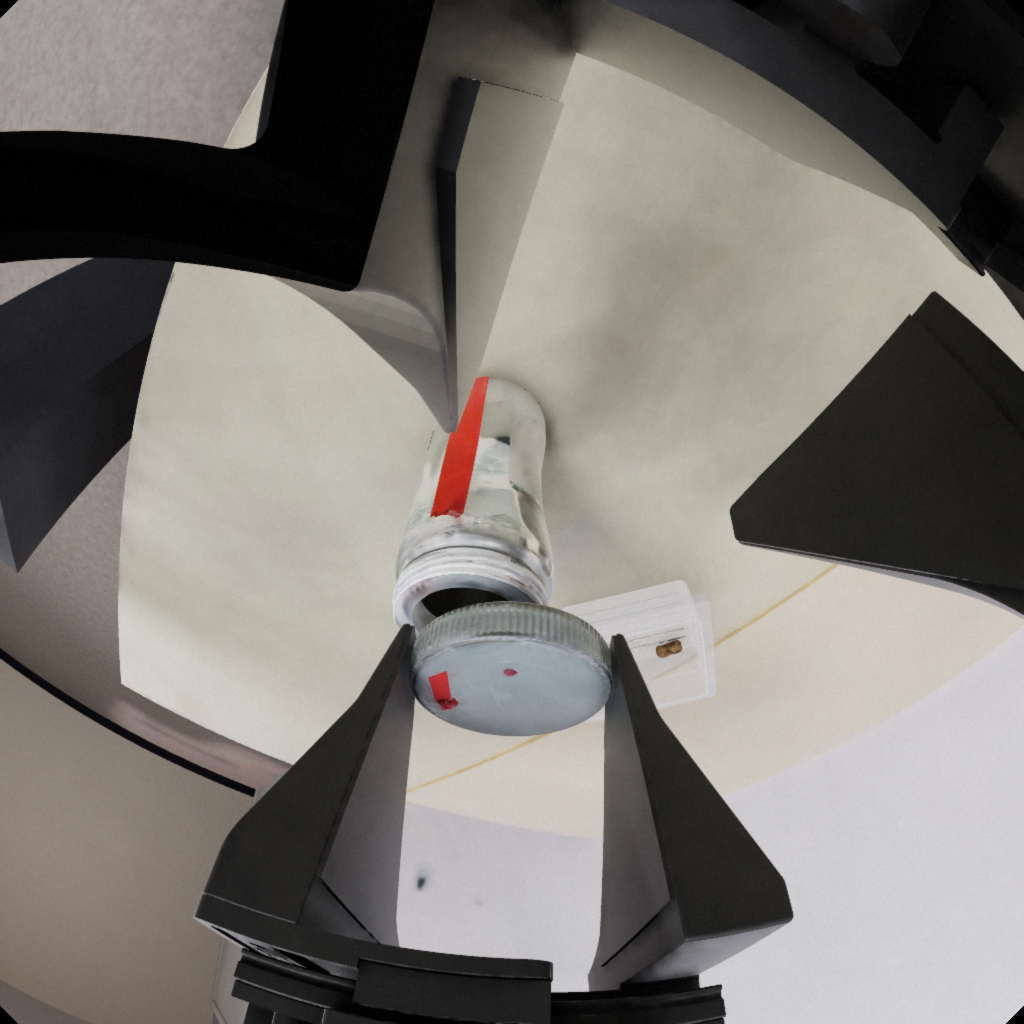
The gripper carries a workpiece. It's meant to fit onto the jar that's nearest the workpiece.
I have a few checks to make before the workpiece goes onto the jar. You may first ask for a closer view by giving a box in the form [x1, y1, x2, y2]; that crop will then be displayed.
[300, 380, 710, 790]
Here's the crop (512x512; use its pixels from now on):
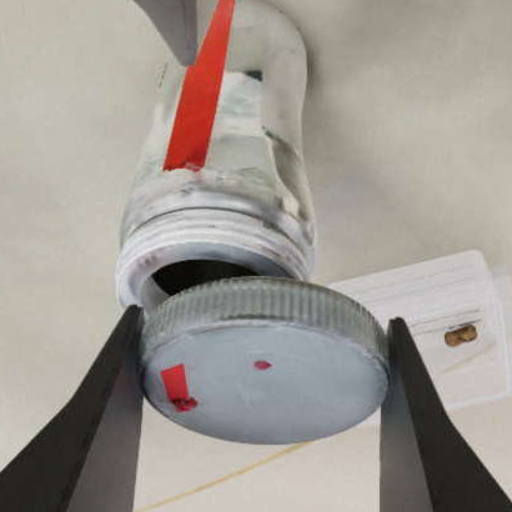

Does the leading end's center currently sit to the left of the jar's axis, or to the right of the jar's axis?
Right

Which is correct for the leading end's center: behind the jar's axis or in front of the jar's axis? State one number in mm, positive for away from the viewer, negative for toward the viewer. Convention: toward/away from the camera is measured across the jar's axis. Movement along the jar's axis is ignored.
-3

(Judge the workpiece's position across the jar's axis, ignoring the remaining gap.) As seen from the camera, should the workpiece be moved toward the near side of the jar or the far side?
far

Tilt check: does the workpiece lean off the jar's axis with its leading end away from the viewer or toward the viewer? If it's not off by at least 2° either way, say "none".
none

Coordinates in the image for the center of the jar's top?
(210, 305)

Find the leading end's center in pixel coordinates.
(264, 352)

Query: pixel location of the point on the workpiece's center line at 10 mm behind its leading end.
(262, 393)

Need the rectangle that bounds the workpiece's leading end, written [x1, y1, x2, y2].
[142, 273, 386, 409]

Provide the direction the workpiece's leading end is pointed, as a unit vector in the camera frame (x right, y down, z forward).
[0.03, -0.63, 0.77]

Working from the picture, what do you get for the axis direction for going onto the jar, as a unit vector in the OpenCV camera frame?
[0.03, -0.65, 0.76]

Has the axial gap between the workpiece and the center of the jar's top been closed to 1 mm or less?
No

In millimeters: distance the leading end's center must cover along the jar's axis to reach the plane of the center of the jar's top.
14 mm

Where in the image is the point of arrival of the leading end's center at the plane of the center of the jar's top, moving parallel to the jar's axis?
(265, 300)

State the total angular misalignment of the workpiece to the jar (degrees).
1°
